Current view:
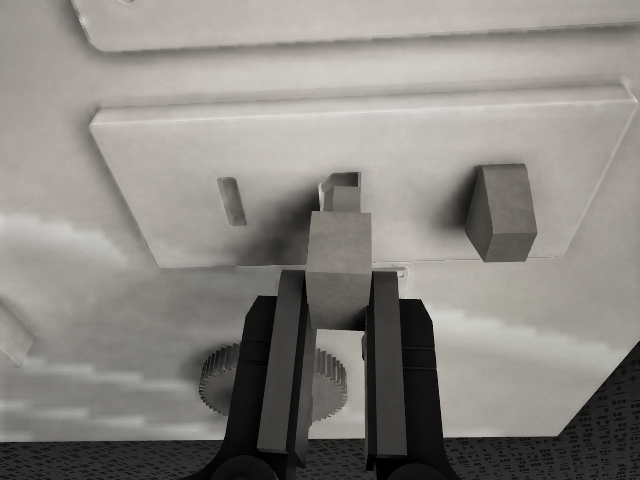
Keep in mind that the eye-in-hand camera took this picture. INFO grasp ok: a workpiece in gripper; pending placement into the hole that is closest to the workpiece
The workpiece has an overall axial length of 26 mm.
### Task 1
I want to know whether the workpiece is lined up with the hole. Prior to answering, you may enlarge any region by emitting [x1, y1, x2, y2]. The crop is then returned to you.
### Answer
[220, 140, 430, 350]
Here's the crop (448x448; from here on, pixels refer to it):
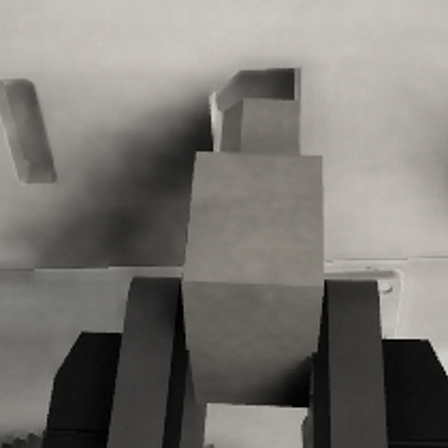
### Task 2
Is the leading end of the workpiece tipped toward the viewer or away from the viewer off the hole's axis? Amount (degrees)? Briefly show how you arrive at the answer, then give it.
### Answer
If it were straight, the workpiece would be seen about 44° from end-on
It's seen about 46° from end-on
Its back end leans 46 - 44 = 2° away from the viewer, so its leading end points toward the viewer
Final answer: 2° toward
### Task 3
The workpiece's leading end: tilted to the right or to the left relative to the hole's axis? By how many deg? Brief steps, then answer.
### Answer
Leading end at (260, 153)
20 mm back along its center line: (253, 299)
If it were straight, that would be at (265, 295)
The difference has a component of 11.5 px to the left
At about 10.19 px/mm, that's 11.5 / 10.19 = 1.1 mm
Its back end leans asin(1.1 / 20) = 3° that way, so its leading end points to the right
Final answer: 3° right
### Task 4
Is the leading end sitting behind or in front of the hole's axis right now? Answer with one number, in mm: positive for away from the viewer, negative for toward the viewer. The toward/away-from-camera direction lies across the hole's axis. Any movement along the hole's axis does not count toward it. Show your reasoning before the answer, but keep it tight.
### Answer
Leading end at (260, 153), hole at (256, 132)
Gap along the axis ≈ 5.8 mm
Pushed straight in, it lands at (259, 118)
Its miss has a component of 14.0 px toward the viewer
Scale that way ≈ 6.37 px/mm
Offset = 14.0 / 6.37 = 2.2 mm
Final answer: -2.2
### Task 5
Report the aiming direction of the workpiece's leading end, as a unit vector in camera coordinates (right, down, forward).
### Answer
[0.06, -0.76, 0.65]
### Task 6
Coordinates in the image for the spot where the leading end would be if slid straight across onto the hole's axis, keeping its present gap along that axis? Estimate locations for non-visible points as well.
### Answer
(257, 167)
